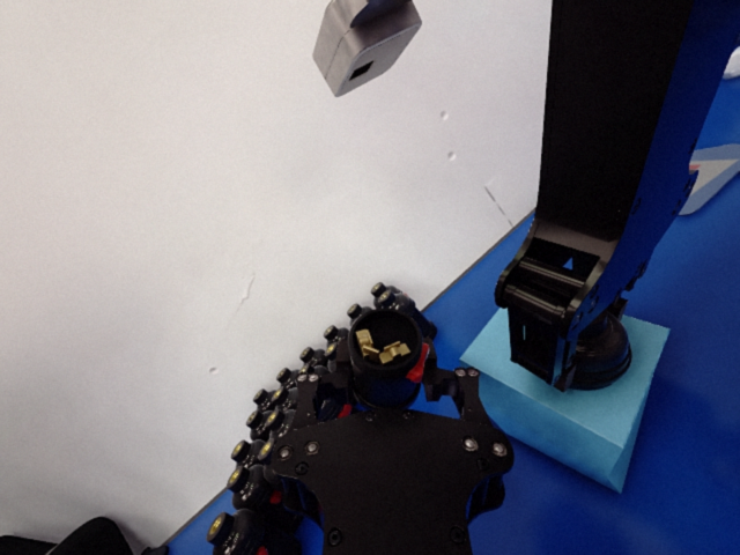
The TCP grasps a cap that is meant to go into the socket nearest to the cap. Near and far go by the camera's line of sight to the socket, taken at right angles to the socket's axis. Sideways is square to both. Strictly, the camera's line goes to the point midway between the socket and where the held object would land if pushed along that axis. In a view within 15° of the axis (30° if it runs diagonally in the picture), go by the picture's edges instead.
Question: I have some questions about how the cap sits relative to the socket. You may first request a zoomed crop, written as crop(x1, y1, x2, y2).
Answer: crop(450, 250, 670, 470)
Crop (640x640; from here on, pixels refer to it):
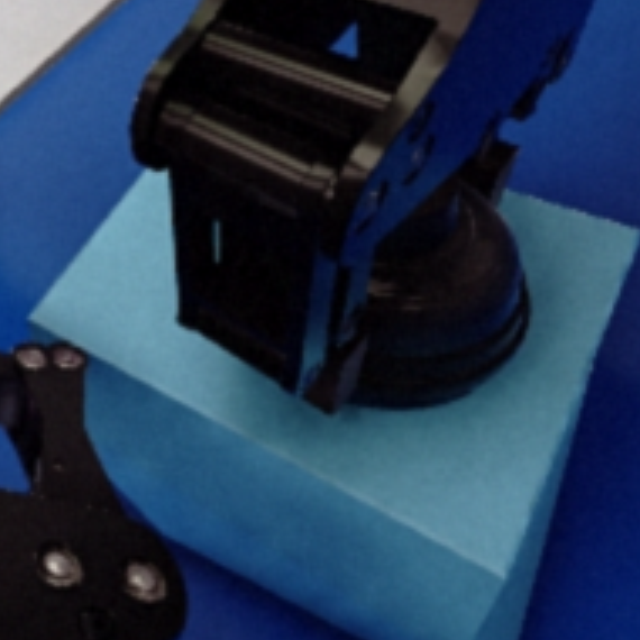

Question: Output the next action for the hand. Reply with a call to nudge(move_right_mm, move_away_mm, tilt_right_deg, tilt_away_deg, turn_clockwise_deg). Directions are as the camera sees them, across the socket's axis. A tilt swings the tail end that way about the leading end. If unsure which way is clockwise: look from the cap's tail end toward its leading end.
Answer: nudge(-2.8, -0.5, 5, 1, 0)

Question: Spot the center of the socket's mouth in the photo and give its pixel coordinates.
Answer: (353, 298)

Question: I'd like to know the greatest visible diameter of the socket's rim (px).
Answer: 298 px

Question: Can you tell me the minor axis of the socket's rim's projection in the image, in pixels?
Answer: 191 px

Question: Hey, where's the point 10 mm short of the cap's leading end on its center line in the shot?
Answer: (376, 258)

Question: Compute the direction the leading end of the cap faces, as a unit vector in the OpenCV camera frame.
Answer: [0.34, 0.76, 0.56]

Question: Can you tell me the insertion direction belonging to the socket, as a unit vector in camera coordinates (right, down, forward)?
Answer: [0.27, 0.75, 0.60]

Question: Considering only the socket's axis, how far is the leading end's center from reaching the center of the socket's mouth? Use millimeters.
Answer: 1.7 mm

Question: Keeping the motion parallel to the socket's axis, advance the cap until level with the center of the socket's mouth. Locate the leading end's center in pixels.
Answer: (372, 300)

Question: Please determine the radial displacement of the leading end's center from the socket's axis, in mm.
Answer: 2.8 mm
